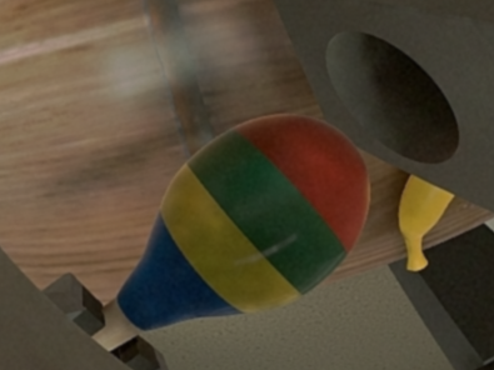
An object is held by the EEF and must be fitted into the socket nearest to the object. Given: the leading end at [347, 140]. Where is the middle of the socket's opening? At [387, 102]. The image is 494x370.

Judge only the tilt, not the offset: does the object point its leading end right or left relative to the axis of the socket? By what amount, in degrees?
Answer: right, 1°
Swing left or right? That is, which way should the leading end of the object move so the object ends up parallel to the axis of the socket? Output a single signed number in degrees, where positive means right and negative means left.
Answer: -1
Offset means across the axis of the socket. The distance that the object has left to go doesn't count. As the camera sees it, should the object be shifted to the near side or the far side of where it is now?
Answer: the near side
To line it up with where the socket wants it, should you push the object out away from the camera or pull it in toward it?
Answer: Pull in
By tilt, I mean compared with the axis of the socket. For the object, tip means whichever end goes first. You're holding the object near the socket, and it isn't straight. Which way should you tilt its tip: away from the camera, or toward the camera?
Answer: away
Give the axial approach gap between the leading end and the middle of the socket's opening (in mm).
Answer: 18.9 mm
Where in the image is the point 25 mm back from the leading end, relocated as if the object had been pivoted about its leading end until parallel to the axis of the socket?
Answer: [293, 190]
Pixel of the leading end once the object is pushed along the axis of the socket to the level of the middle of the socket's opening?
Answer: [383, 105]
